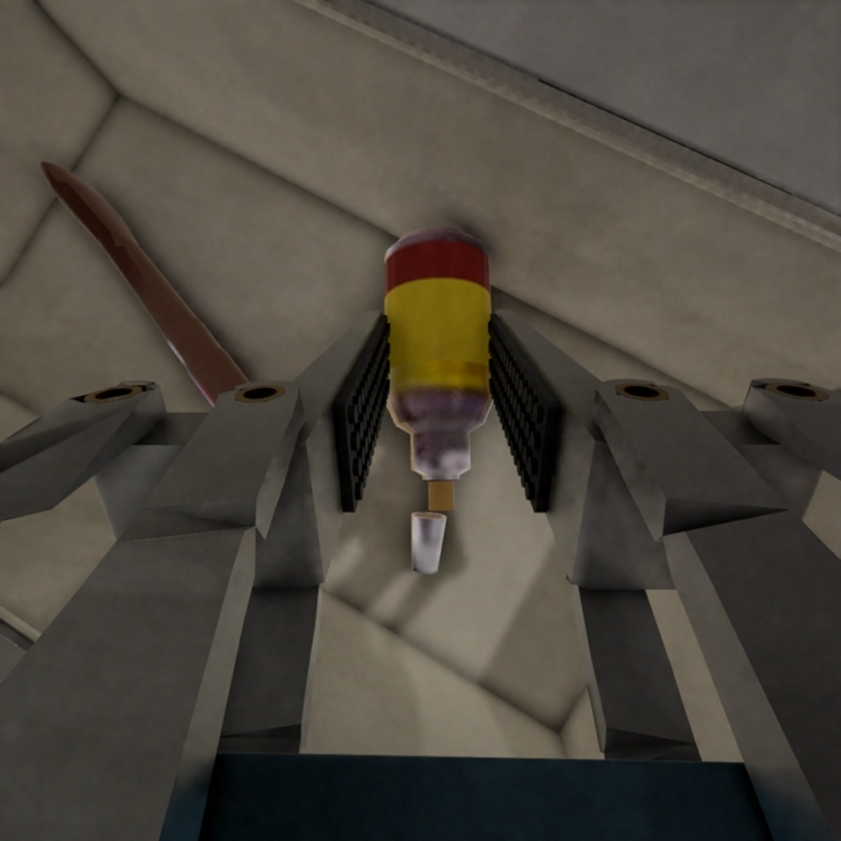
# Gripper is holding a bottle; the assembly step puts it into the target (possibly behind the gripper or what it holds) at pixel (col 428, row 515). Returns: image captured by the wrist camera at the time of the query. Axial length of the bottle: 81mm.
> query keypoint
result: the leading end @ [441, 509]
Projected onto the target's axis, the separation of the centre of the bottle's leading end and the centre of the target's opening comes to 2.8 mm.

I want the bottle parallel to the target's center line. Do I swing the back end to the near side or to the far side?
Near side

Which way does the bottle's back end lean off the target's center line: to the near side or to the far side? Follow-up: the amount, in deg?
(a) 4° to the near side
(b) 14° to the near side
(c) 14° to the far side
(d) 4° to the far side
d

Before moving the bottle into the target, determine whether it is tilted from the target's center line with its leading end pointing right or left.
Right

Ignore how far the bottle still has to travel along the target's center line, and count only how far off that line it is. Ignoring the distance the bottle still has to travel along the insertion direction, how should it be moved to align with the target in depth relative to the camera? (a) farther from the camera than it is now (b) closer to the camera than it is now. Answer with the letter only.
a

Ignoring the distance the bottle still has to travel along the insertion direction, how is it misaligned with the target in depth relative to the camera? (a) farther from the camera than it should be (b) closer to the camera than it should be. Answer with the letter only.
b
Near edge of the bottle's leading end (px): [441, 510]
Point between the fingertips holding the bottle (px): [438, 347]
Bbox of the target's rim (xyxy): [414, 512, 443, 518]
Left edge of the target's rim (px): [414, 514]
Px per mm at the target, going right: 3.3
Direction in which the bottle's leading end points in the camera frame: [0.02, 0.99, -0.12]
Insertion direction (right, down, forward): [-0.08, 1.00, -0.04]
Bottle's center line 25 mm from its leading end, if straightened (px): [448, 424]
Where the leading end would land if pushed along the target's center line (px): [440, 519]
